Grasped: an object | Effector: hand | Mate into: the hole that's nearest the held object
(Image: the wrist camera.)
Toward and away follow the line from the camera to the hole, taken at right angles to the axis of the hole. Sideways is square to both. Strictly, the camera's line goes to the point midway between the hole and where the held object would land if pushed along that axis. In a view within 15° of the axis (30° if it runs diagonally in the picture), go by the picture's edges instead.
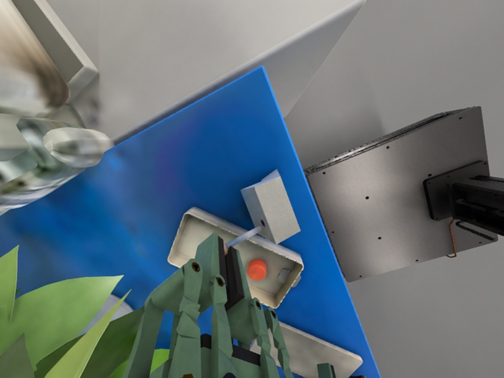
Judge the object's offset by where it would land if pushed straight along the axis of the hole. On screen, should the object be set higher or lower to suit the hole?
higher
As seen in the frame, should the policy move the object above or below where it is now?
Above
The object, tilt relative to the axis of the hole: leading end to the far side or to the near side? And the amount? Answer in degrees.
Near side, 0.6°
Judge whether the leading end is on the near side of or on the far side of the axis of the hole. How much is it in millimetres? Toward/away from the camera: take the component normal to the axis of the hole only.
Unclear from this view: somewhere between 7.0 mm to the far side and 22.0 mm to the far side. I'd look again from closer, or from another side.
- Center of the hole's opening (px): (262, 223)
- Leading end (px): (260, 228)
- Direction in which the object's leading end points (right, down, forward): [0.88, -0.37, 0.31]
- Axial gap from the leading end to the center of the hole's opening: 1.8 mm
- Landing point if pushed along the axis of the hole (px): (262, 227)
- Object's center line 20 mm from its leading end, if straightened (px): (244, 236)
